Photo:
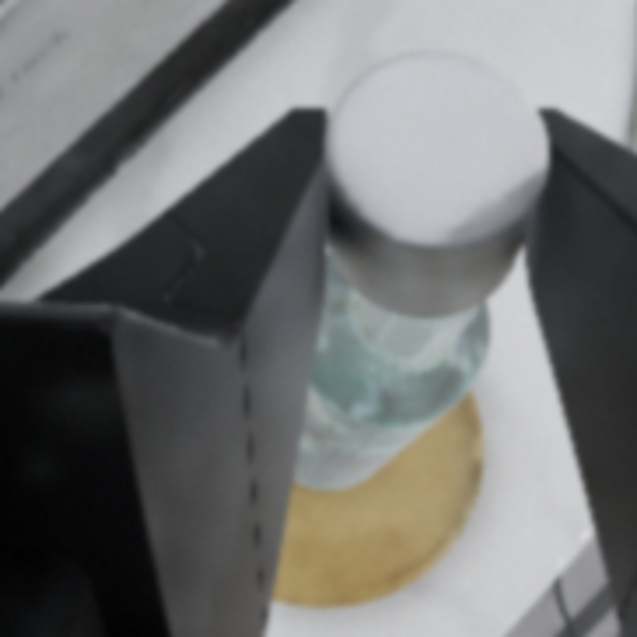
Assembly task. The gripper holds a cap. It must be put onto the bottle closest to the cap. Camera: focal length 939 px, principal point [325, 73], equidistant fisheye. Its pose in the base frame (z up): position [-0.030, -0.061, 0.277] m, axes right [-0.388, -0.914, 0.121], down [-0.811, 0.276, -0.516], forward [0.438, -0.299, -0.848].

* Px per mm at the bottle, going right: 6.3
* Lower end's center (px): [424, 226]

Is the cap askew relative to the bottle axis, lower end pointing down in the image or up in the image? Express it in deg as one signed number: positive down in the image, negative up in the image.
1.6

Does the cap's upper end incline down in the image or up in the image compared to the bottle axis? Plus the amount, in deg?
Up, 1.6 degrees
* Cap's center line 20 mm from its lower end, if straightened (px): [467, 151]
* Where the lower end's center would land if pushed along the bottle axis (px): [375, 311]

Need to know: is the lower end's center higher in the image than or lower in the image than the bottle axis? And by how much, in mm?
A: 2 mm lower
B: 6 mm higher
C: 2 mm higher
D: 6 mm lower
D

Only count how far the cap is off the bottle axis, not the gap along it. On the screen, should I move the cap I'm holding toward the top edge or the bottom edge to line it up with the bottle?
top

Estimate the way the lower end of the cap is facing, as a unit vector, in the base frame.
[-0.08, -0.13, -0.99]

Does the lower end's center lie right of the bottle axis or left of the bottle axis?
Left

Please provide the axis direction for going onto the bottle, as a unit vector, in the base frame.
[0.00, 0.00, -1.00]
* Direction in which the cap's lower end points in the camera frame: [0.03, 0.54, 0.84]
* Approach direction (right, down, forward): [-0.12, 0.52, 0.85]

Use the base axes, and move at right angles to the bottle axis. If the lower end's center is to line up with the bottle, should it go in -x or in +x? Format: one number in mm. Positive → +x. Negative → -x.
2

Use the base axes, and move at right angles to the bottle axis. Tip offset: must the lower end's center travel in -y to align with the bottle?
Yes
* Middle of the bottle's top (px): [432, 277]
